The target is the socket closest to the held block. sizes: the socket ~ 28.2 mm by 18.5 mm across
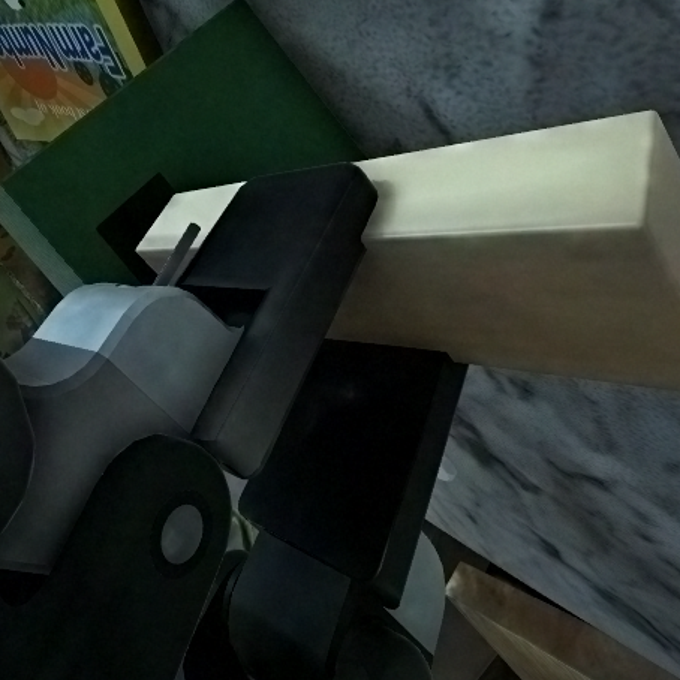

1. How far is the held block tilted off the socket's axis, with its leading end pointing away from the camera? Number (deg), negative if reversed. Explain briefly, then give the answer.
If it were straight, the held block would be seen about 23° from end-on
It's seen about 38° from end-on
Its tail end leans 38 - 23 = 15° further from the camera, so its leading end points nearer to the camera
=> -15
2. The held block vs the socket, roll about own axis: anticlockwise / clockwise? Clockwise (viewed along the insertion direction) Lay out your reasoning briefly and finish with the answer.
Across its leading end, its midline runs from (174, 292) to (211, 234)
Matched to the socket, that would run from (171, 288) to (214, 238)
So it's rolled about 8° anticlockwise
=> Anticlockwise
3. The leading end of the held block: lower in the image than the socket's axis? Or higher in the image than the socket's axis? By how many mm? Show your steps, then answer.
Leading end at (193, 262), socket at (170, 250)
Gap along the axis ≈ 8.8 mm
Pushed straight in, it lands at (177, 262)
Its miss has a component of 12.6 px toward the bottom of the picture
Scale that way ≈ 4.83 px/mm
Offset = 12.6 / 4.83 = 2.6 mm
=> 2.6 mm lower
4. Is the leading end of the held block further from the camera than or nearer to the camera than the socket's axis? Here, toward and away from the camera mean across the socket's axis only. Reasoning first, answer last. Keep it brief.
Leading end at (193, 262), socket at (170, 250)
Gap along the axis ≈ 8.8 mm
Pushed straight in, it lands at (177, 262)
Its miss has a component of 6.3 px further from the camera
Scale that way ≈ 4.44 px/mm
Offset = 6.3 / 4.44 = 1.4 mm
=> Further
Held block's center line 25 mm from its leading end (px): (289, 260)
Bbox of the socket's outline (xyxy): [94, 171, 240, 332]
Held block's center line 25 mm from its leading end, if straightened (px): (255, 261)
